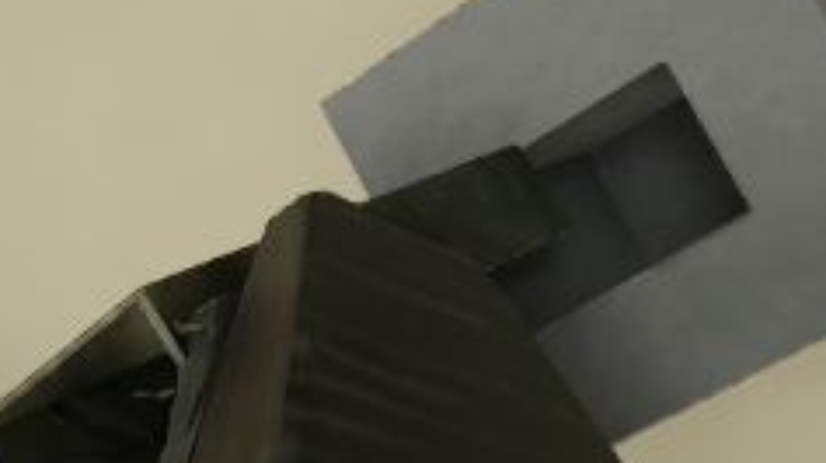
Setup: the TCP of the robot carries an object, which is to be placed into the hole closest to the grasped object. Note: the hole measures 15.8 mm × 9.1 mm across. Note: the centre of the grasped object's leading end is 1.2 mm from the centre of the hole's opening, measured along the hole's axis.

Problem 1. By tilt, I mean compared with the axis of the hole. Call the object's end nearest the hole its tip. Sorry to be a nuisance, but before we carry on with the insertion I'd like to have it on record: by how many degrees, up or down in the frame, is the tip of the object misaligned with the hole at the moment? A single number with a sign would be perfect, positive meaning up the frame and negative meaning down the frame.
+3°
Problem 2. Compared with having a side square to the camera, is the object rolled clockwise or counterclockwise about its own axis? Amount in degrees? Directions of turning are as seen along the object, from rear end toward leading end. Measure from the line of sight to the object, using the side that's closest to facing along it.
10° counterclockwise
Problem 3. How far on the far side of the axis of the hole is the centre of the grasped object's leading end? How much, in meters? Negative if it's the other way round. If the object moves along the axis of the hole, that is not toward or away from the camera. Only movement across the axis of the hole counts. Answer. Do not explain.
0.0074
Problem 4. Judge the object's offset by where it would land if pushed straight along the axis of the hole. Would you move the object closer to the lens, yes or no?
Yes
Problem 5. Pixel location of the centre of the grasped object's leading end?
(465, 242)
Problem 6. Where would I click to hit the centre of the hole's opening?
(589, 204)
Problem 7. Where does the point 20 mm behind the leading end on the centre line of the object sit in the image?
(271, 332)
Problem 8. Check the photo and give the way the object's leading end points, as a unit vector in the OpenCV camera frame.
[0.47, -0.15, 0.87]
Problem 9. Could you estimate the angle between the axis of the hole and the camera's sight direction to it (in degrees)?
26
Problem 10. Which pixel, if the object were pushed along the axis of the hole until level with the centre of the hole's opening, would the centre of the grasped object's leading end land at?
(474, 238)
